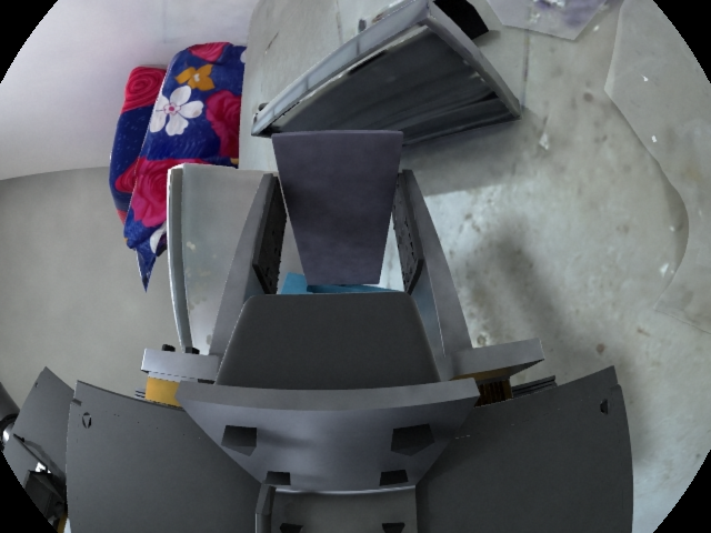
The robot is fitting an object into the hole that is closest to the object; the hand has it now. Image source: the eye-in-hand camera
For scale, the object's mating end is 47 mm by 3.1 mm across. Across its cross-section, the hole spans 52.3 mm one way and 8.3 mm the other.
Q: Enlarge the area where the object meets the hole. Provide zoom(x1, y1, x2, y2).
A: zoom(250, 20, 560, 330)
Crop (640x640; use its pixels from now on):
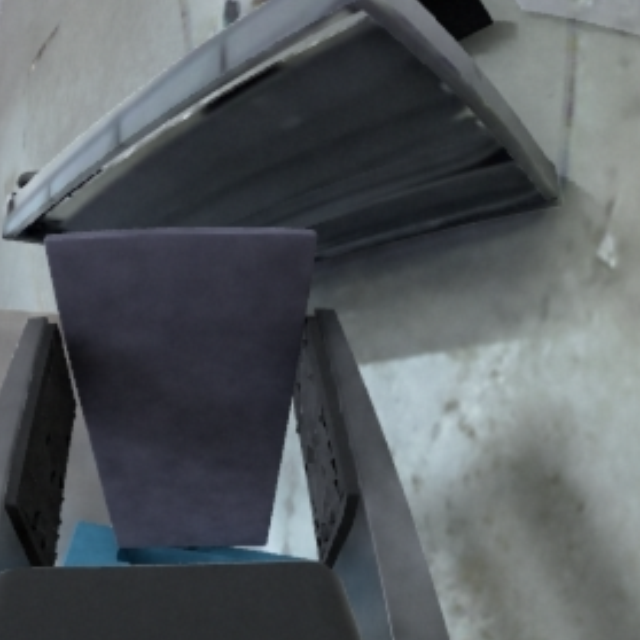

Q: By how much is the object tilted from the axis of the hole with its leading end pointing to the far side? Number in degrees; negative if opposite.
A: 0

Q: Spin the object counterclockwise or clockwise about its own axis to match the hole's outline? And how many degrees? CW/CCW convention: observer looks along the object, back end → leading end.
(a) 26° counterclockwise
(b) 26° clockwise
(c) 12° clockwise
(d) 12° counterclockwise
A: c

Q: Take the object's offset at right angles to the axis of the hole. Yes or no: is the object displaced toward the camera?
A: No

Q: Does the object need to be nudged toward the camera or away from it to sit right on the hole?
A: Toward it

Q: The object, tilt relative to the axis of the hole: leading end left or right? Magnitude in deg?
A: 0°
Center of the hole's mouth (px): (198, 563)
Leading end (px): (192, 544)
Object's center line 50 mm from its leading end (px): (187, 442)
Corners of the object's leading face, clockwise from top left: (118, 541), (265, 539), (266, 546), (118, 548)
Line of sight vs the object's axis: 29°
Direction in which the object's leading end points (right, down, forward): [-0.02, 0.54, 0.84]
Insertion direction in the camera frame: [-0.01, 0.53, 0.85]
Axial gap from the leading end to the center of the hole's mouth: 3 mm
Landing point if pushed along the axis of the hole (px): (192, 548)
